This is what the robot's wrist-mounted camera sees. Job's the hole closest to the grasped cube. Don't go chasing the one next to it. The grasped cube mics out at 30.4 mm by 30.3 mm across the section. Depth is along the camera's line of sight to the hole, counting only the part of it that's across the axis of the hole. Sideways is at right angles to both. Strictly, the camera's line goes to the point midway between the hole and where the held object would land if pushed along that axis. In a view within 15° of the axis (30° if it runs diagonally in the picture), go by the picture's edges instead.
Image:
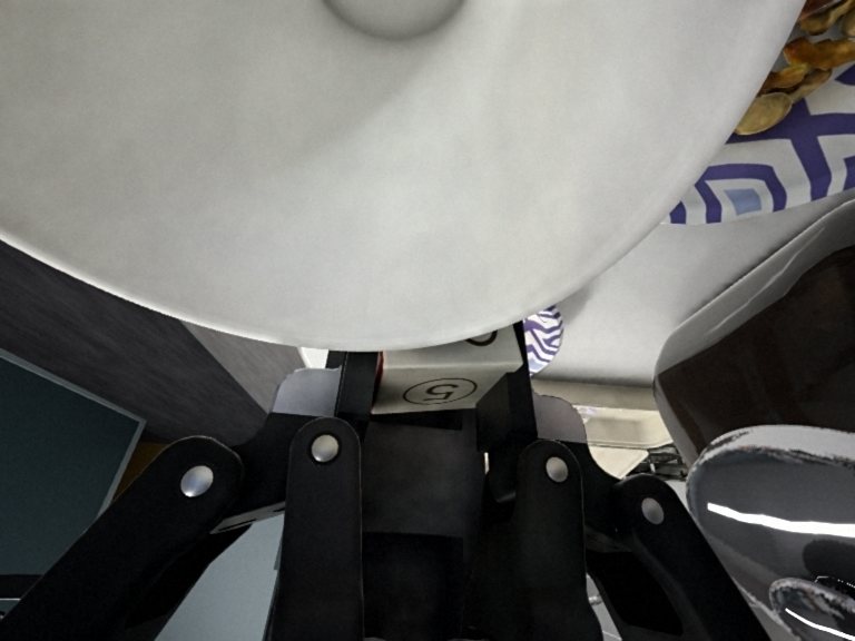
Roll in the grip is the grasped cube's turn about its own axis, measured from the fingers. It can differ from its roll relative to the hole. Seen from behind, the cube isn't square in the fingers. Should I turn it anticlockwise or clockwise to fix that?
clockwise
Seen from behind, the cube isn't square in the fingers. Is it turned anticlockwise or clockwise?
anticlockwise
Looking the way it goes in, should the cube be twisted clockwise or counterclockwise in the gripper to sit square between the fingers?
It should be twisted clockwise in the gripper.
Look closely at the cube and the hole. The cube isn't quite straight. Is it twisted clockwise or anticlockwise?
anticlockwise
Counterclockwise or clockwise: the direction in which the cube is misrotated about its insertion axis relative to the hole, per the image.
counterclockwise
